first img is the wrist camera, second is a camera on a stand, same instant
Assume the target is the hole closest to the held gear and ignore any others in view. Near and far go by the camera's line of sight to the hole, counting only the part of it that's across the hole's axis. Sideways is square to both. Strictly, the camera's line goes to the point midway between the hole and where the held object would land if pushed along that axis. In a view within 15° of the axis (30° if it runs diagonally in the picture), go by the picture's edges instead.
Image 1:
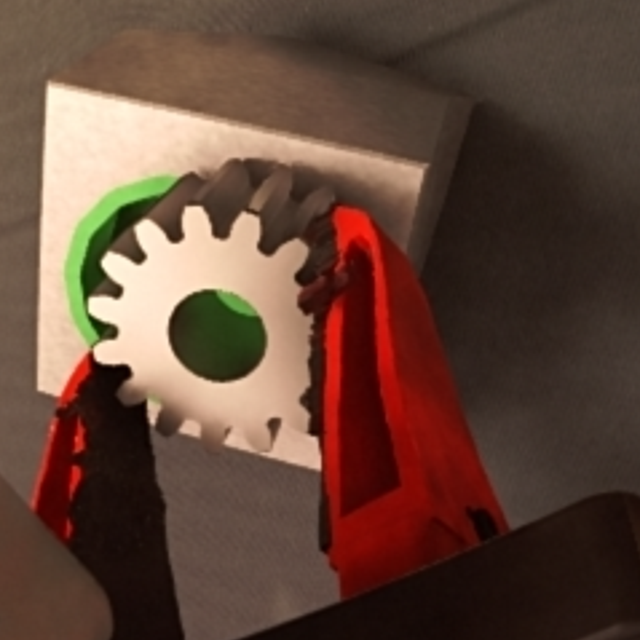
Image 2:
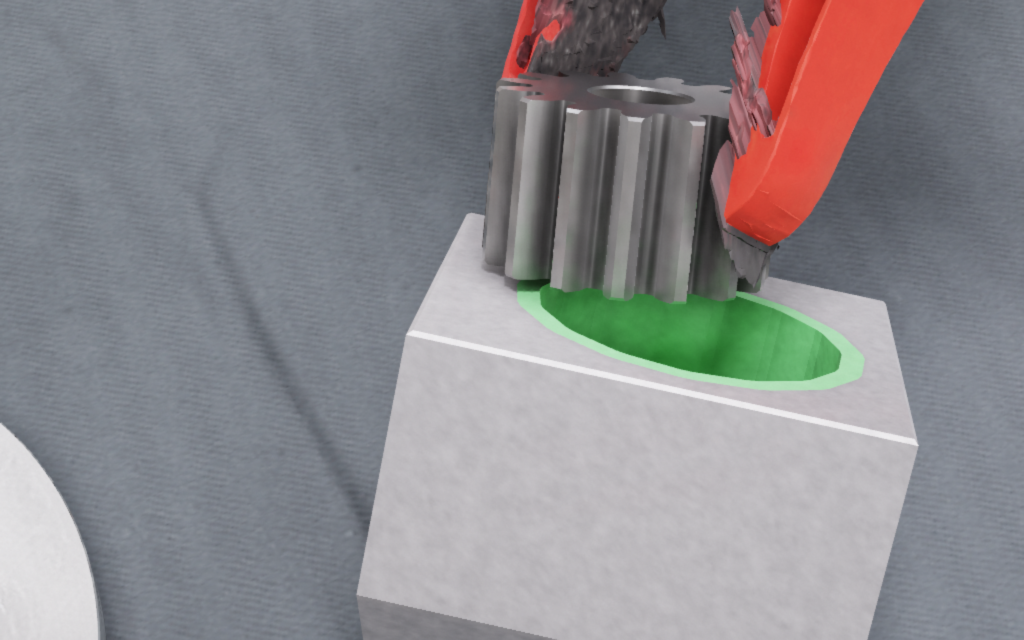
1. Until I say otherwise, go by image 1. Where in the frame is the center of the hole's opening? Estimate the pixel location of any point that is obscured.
[189, 303]
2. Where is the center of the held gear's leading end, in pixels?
[253, 275]
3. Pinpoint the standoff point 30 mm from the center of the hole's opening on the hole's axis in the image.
[131, 392]
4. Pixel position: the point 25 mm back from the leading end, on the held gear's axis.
[217, 335]
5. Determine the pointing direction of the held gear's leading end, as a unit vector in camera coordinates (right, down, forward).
[0.22, -0.32, 0.92]
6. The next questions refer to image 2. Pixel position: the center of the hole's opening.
[690, 324]
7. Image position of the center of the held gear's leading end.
[623, 267]
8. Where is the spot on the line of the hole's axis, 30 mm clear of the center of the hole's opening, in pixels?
[736, 121]
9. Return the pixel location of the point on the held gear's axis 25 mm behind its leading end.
[640, 99]
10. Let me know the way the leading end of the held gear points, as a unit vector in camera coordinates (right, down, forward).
[-0.09, 0.96, 0.25]
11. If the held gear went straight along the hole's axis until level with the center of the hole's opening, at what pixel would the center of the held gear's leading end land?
[619, 287]
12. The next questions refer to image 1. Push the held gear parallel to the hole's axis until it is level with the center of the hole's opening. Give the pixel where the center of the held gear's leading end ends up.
[257, 267]
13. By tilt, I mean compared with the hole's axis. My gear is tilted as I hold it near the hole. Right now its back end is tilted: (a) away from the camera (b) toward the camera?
b
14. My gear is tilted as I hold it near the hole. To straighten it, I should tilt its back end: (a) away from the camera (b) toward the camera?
a
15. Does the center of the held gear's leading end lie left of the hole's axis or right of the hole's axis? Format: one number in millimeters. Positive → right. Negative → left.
6.9
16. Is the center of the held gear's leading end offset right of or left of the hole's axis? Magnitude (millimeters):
Right, 6.9 mm
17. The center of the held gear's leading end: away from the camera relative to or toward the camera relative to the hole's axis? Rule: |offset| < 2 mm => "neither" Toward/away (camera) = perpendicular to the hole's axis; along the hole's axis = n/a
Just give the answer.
Toward
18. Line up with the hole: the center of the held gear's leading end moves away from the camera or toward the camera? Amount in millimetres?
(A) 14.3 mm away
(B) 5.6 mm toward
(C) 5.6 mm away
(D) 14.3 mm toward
A
